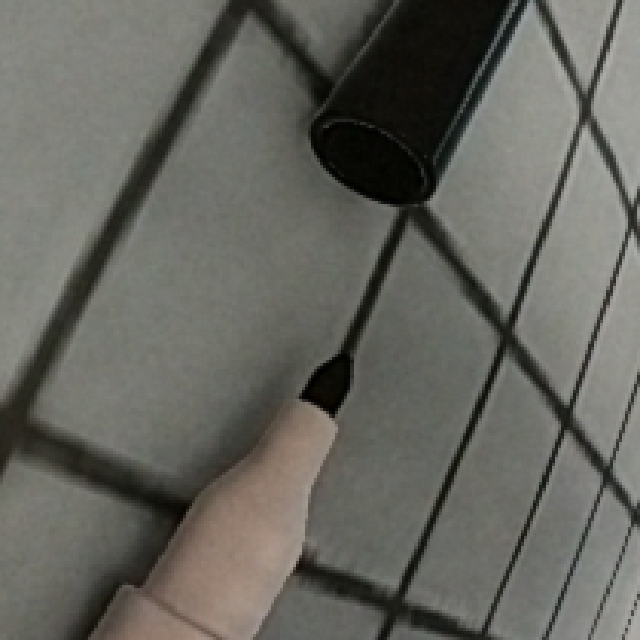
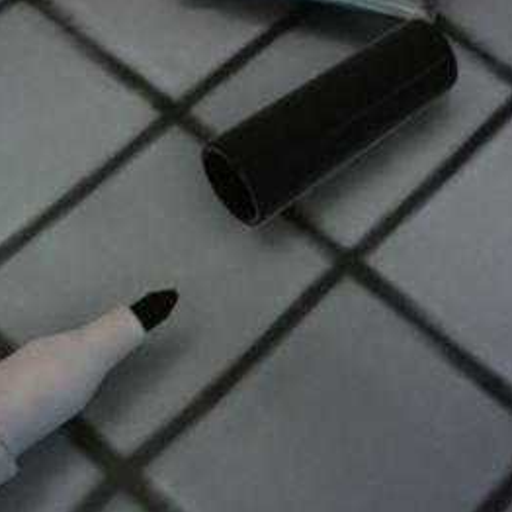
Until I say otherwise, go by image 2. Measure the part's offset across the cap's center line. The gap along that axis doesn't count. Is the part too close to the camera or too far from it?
Too close
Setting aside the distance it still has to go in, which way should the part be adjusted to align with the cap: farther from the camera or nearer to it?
Farther
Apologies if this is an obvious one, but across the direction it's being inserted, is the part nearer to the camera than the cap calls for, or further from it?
nearer
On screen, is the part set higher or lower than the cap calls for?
lower
